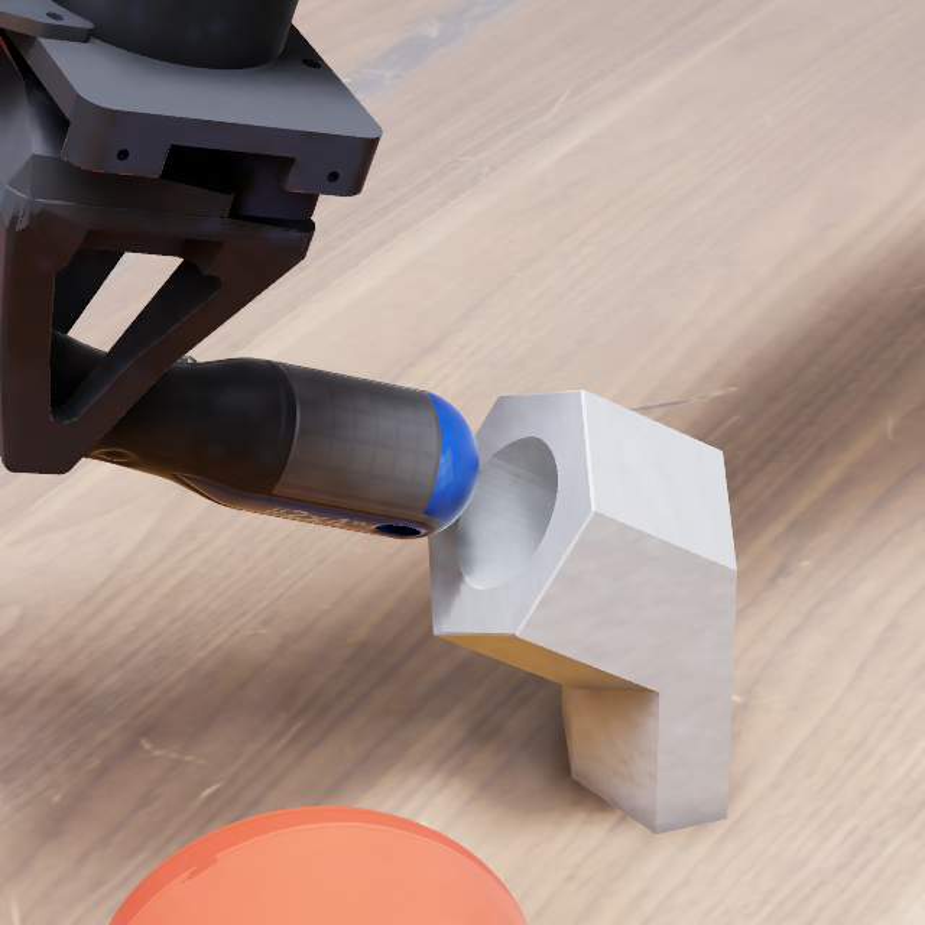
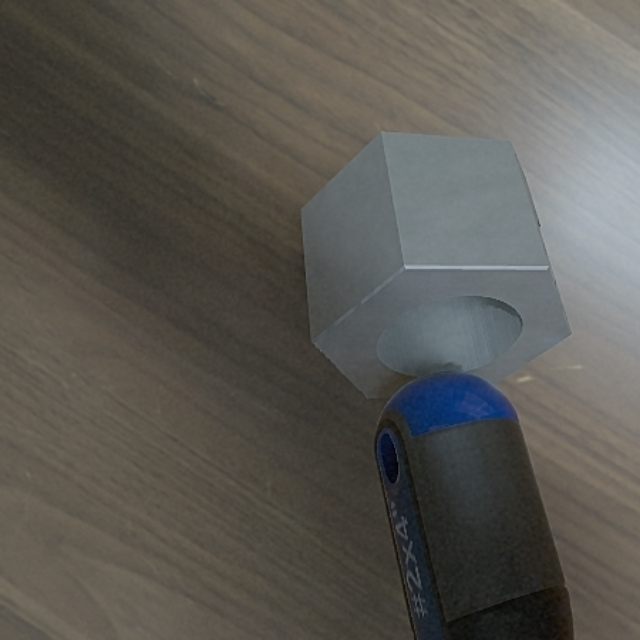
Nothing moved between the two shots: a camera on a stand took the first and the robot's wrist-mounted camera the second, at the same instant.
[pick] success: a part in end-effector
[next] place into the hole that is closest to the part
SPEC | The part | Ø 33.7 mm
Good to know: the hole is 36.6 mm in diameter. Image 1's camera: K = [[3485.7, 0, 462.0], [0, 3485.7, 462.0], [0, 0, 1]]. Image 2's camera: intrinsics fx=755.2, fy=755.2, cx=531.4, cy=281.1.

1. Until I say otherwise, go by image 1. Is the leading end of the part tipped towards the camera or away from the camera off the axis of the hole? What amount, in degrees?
towards, 1.9 degrees
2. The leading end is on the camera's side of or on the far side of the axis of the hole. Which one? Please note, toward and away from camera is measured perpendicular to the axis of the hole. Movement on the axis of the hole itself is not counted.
far side
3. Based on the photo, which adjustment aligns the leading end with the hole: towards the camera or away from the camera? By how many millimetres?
towards, 4.4 mm
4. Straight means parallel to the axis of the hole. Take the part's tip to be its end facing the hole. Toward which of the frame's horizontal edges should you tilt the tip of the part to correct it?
Toward the bottom edge
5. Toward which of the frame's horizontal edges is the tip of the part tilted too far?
Toward the top edge
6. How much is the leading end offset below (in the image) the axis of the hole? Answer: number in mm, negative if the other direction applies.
-4.2
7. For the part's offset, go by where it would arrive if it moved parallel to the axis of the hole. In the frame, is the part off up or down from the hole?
up
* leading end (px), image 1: [466, 475]
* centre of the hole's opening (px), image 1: [506, 512]
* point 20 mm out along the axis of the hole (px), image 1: [435, 483]
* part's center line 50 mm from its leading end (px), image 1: [268, 437]
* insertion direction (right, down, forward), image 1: [0.79, 0.33, 0.52]
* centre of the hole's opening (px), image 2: [450, 339]
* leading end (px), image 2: [433, 379]
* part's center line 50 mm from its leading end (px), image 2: [487, 598]
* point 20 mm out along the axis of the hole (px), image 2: [465, 411]
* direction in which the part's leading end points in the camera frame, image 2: [-0.28, -0.88, 0.39]
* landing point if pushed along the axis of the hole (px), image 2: [426, 340]
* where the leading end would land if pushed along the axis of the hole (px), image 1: [503, 491]
